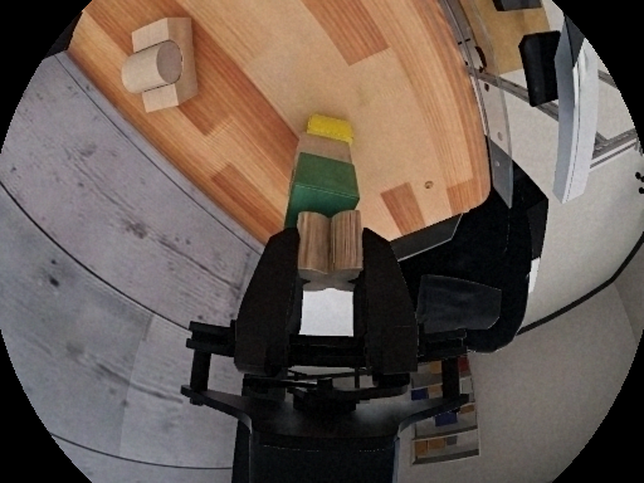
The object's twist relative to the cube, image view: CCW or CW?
CCW

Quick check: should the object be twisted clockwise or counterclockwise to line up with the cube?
clockwise

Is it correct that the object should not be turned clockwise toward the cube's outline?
No

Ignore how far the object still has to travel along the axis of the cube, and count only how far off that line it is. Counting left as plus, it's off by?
-5.4 mm

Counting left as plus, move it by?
5.4 mm

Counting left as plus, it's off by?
-5.4 mm

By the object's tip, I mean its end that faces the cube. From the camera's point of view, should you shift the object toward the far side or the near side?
The near side

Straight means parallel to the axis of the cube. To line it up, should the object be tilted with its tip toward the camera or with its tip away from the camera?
Tilt it 10° with its tip away from the camera.

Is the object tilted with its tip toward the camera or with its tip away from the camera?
It's tilted 10° with its tip toward the camera.

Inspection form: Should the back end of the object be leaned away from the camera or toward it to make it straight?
The back end should be leaned 10° toward the camera.

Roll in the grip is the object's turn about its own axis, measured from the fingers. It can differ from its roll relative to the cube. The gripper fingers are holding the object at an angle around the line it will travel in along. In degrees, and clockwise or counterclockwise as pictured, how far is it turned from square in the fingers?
7 degrees, counterclockwise

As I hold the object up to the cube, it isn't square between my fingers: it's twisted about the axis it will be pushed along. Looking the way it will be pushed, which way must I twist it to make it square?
Clockwise
